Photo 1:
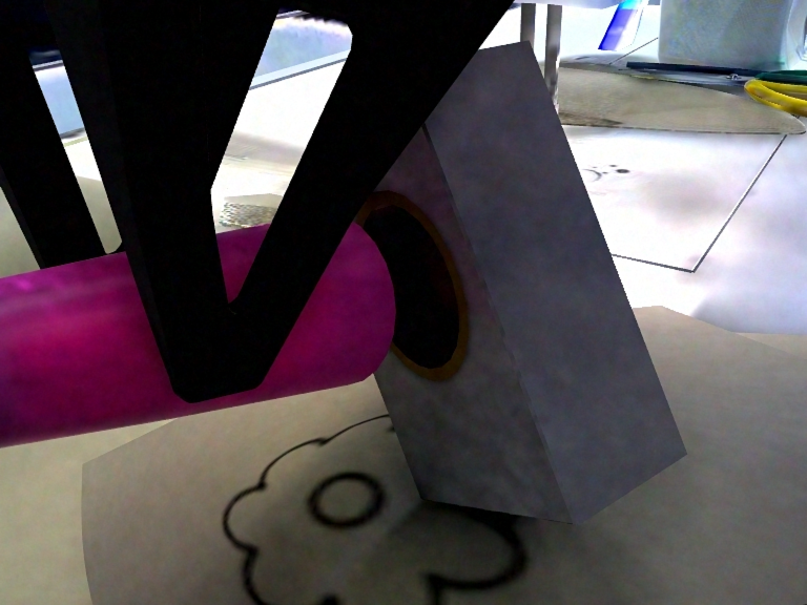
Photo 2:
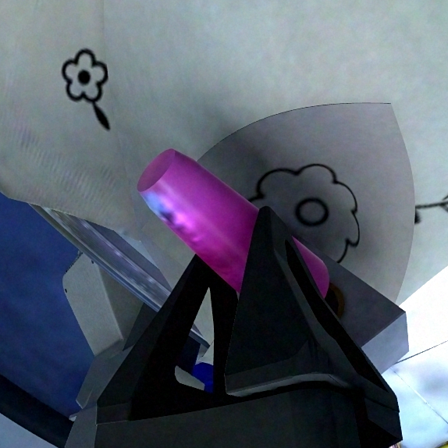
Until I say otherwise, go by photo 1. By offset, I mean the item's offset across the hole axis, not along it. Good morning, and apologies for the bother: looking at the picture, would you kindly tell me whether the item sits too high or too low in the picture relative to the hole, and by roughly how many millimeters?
Too high, by 3 mm
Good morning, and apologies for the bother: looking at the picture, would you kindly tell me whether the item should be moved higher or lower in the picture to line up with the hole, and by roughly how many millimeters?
Lower, by 3 mm
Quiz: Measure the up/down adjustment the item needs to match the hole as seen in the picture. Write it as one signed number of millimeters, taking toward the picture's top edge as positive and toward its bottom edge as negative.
-3 mm
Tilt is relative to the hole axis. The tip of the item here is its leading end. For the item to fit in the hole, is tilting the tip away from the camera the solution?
No
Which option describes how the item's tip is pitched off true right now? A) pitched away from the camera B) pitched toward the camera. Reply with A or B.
A
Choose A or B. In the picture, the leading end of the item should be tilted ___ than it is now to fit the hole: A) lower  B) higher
B
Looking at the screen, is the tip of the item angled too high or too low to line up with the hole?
Too low
